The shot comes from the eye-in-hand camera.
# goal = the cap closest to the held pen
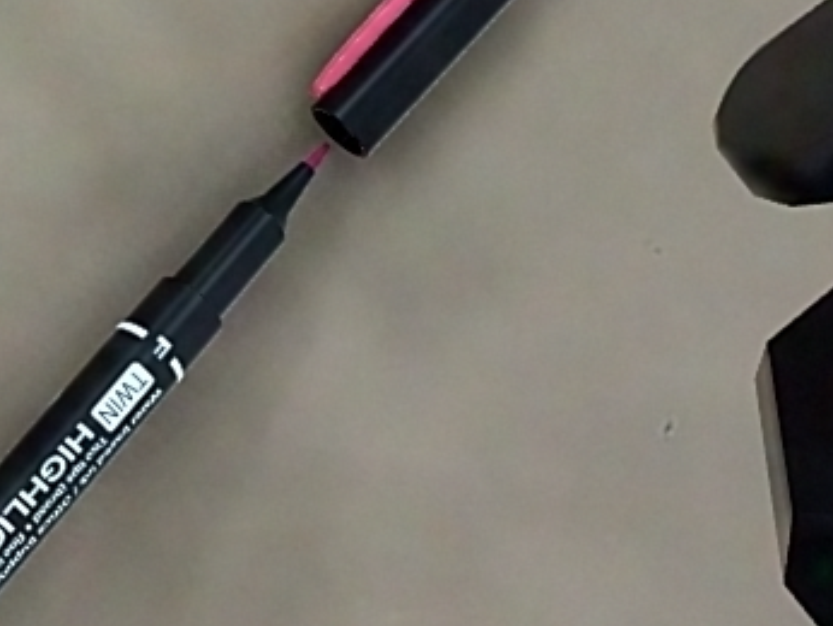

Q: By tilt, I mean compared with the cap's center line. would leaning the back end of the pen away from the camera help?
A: yes
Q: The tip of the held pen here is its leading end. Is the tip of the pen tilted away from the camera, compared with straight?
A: Yes
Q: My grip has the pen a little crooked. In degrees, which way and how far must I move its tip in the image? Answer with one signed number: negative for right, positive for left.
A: -2°
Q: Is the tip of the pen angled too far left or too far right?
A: Too far left
